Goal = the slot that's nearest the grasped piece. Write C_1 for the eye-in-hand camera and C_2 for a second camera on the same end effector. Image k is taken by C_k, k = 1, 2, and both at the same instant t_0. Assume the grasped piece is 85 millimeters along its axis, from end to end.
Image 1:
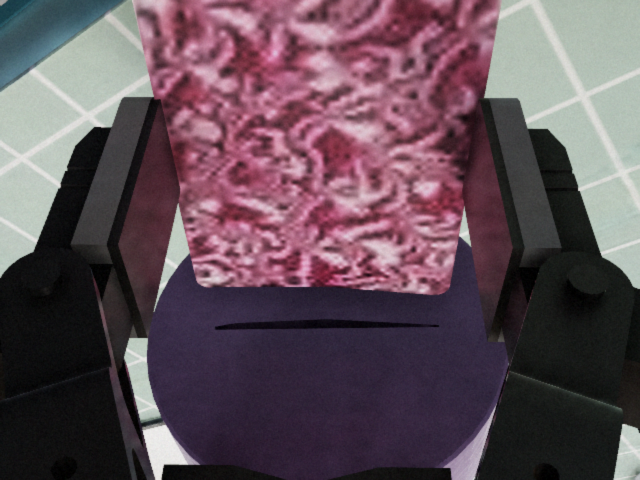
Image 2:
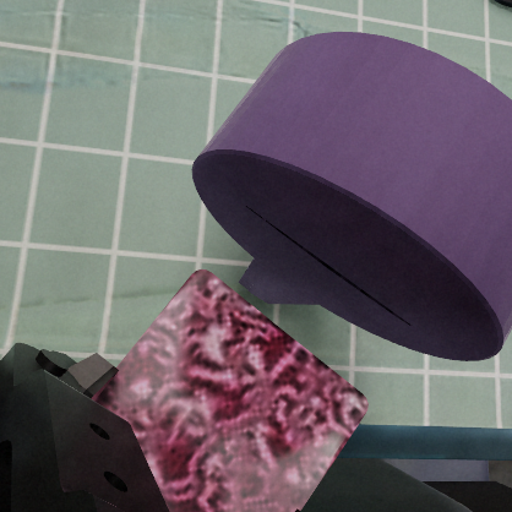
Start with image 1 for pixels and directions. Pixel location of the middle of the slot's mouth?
[325, 323]
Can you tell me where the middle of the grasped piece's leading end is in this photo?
[322, 289]
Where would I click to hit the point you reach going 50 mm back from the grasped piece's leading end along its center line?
[319, 107]
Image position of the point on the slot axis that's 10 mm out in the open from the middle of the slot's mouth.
[322, 301]
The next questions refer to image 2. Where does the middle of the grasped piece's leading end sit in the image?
[287, 333]
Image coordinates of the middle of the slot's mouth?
[329, 267]
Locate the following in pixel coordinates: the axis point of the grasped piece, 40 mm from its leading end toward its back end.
[186, 468]
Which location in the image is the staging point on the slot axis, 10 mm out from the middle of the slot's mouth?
[309, 298]
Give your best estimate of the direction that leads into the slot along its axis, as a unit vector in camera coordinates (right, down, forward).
[0.55, -0.80, 0.24]
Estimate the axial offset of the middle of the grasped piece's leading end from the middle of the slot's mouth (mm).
21.8 mm
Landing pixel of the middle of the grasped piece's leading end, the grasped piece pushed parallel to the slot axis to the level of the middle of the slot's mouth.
[332, 263]
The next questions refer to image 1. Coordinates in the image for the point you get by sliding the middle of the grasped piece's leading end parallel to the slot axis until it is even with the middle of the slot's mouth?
[328, 339]
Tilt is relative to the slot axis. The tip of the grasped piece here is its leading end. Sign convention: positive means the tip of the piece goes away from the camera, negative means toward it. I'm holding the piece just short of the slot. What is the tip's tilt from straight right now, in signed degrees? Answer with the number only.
-4
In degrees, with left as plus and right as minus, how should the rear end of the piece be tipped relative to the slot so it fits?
+4°
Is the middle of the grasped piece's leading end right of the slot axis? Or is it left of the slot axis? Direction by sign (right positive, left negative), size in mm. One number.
+0.3
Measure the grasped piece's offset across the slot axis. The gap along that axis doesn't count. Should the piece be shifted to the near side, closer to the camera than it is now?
No
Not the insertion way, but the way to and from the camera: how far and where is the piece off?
4.7 mm too close to the camera
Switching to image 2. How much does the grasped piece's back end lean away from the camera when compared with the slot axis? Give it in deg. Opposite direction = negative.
+3
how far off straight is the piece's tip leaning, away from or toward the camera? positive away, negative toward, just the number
-3°
